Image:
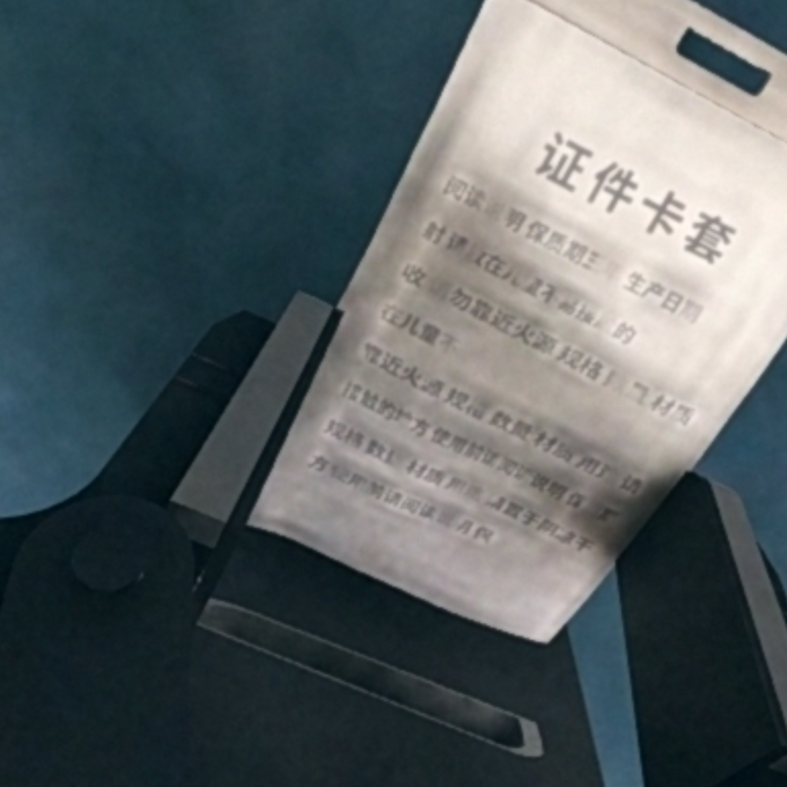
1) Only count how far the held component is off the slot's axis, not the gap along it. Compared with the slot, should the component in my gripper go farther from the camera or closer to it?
It should go closer to the camera.
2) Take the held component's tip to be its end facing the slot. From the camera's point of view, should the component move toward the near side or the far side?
Toward the near side.
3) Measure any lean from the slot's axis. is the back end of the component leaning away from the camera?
no
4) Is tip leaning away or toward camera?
away
